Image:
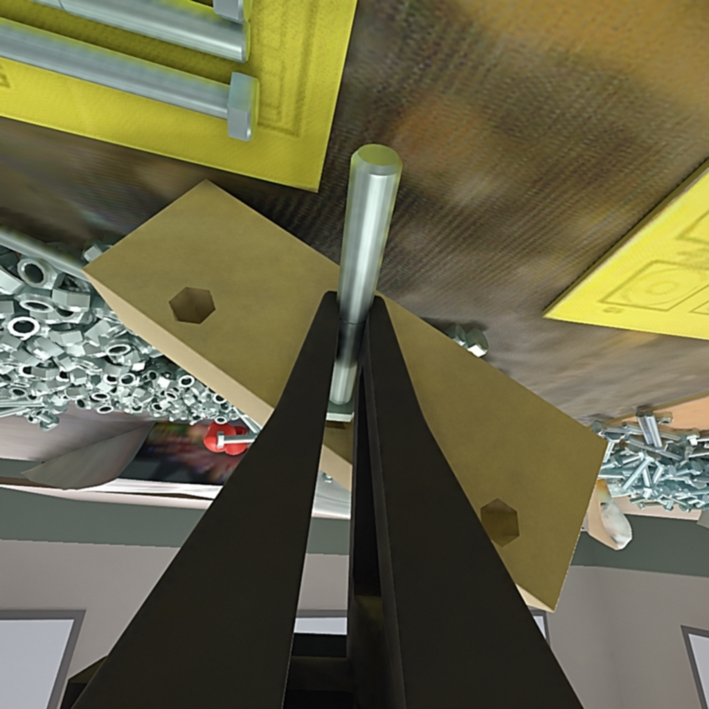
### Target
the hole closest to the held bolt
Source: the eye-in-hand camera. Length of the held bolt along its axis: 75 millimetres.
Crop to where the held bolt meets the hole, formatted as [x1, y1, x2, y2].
[240, 230, 460, 450]
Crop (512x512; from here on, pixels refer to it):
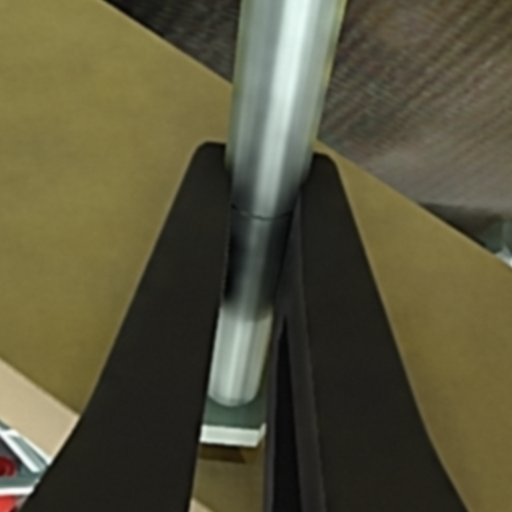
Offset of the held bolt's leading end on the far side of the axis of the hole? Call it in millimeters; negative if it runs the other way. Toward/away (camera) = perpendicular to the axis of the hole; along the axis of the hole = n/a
0
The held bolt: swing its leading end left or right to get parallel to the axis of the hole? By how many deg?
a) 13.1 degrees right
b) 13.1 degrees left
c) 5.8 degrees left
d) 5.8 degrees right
c
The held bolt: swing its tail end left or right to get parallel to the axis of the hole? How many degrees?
5.8 degrees right
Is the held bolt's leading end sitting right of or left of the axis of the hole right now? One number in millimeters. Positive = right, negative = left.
0
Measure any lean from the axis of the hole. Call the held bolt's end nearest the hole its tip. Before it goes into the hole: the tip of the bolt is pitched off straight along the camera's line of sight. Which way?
Toward the lens
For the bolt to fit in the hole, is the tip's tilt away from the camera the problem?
No
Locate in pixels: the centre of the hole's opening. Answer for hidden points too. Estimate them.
(226, 412)
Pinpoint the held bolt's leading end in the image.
(228, 401)
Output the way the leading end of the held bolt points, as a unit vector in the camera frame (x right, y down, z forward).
[-0.11, 0.58, 0.81]
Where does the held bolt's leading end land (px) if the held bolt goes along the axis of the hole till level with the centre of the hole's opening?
(223, 413)
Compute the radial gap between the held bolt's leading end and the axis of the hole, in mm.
0
